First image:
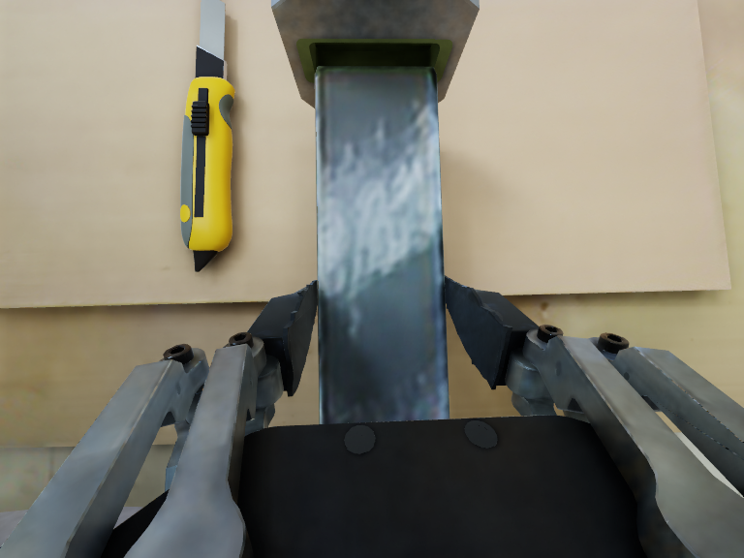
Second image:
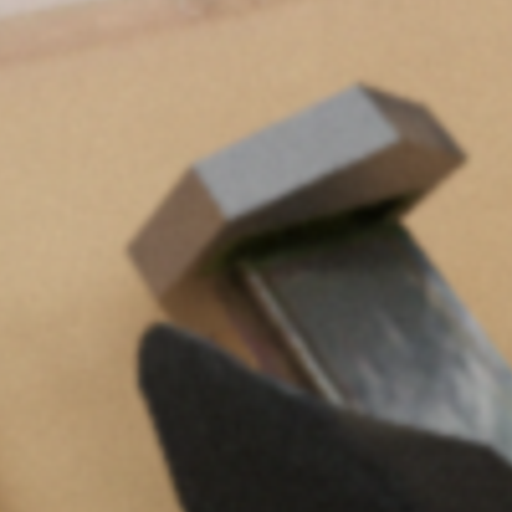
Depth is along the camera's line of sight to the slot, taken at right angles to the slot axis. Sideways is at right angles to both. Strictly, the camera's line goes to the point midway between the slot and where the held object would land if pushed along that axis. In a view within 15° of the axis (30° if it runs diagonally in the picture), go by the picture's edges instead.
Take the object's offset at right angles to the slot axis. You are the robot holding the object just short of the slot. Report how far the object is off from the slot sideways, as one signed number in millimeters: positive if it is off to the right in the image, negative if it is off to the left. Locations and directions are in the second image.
-4.0 mm
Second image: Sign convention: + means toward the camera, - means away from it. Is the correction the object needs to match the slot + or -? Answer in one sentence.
The correction is +.
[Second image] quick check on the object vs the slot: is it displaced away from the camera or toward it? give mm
away from the camera, 5.3 mm
